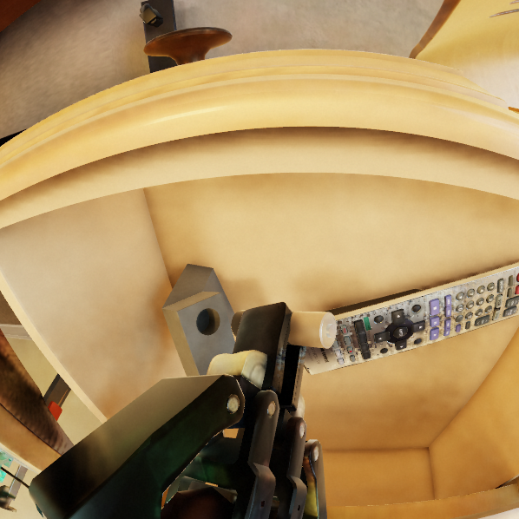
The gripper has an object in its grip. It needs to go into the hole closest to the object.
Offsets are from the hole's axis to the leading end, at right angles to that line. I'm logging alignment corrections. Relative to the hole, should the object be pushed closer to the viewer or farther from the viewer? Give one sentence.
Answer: It should be pushed closer to the viewer.
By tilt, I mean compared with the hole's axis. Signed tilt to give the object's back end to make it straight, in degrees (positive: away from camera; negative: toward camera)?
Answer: -7.8°
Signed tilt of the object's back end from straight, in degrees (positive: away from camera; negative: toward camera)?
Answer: +7.8°
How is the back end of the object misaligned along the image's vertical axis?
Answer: Tilted up
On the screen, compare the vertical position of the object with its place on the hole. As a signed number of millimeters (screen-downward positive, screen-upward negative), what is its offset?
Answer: -2.0 mm
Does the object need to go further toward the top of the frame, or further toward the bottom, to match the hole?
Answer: Further toward the bottom
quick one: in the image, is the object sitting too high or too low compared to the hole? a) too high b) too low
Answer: a
